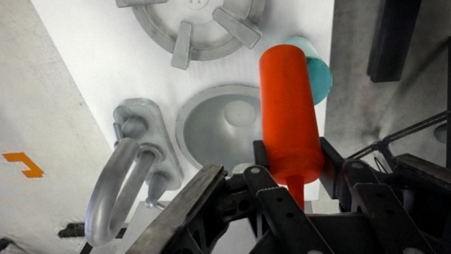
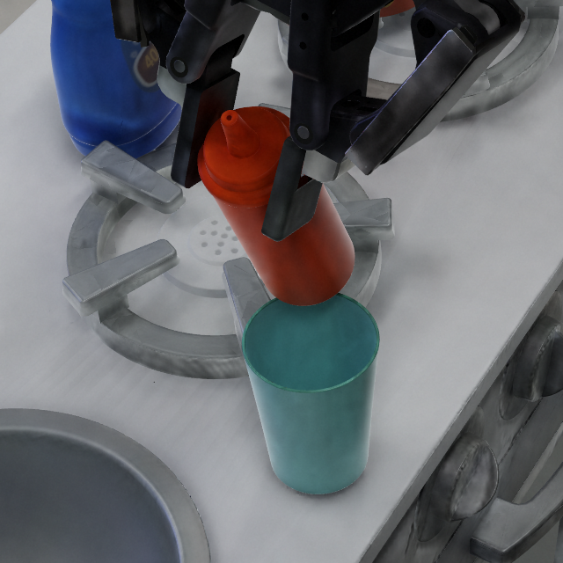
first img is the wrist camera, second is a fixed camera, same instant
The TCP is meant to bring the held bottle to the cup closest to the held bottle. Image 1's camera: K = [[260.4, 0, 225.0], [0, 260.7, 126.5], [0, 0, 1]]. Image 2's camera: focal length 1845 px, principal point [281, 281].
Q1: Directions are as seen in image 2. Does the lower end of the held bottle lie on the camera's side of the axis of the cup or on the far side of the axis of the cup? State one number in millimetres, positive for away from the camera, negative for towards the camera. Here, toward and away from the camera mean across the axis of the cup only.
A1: 29.6
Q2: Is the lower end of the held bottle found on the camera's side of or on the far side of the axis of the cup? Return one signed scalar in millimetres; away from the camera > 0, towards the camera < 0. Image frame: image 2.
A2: 29.6
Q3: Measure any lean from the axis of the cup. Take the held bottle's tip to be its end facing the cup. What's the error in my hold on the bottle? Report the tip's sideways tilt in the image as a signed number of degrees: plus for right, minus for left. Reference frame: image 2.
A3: 11°
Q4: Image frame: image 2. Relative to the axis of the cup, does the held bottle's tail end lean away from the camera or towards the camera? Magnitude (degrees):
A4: 19° towards
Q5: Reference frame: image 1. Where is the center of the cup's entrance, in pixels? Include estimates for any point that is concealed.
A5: [301, 84]
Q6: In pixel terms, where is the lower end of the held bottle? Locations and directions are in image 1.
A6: [281, 61]
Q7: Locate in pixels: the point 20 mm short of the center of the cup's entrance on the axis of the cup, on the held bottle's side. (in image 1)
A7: [304, 96]
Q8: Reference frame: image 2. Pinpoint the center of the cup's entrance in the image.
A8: [310, 339]
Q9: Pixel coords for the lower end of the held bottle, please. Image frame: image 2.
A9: [308, 262]
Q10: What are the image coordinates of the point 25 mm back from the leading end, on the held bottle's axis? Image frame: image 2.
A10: [292, 233]
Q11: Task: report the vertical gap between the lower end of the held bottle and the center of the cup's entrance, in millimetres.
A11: 8.3
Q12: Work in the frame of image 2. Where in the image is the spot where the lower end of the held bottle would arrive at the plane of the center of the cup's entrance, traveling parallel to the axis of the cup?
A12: [309, 278]
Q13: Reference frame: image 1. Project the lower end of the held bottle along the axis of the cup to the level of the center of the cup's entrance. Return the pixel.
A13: [281, 57]
